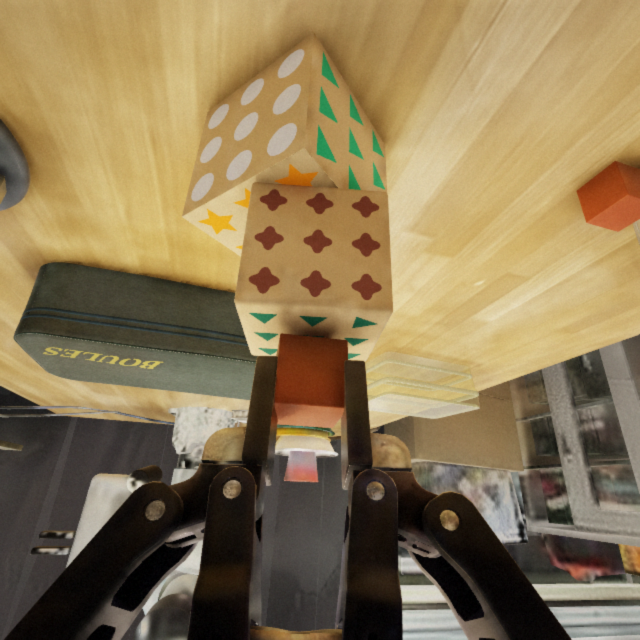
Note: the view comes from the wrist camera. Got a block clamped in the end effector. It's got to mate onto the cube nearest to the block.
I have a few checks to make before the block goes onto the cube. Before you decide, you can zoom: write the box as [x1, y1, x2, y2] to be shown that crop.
[140, 220, 440, 520]
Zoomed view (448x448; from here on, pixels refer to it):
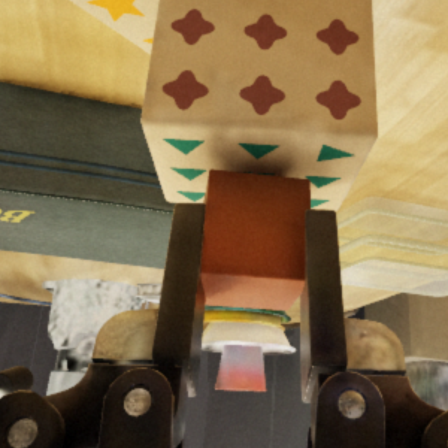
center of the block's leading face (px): (252, 196)
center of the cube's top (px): (255, 176)
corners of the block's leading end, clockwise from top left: (209, 168), (310, 178), (288, 220), (201, 212)
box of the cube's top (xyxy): [139, 124, 379, 214]
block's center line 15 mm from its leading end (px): (250, 251)
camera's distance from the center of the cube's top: 15.0 cm
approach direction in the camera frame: [0.04, -0.91, 0.42]
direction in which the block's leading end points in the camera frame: [0.02, -0.86, 0.51]
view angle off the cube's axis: 68.3°
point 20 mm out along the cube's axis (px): (251, 250)
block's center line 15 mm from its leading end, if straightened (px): (249, 253)
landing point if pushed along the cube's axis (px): (253, 174)

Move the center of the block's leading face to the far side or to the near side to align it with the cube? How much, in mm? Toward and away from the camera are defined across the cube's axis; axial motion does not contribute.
far side, 1 mm

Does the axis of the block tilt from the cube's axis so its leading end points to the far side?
yes

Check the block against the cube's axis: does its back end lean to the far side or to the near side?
near side

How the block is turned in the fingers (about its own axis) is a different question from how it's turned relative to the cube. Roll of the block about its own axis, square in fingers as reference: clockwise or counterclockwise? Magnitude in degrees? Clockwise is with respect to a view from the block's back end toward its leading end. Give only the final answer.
clockwise, 8.3°

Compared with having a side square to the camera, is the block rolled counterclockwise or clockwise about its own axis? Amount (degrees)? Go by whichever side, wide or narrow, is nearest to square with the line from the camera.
clockwise, 7.8°

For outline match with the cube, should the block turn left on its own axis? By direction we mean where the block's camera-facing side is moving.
yes

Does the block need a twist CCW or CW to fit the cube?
It needs a 6.6° twist CCW.
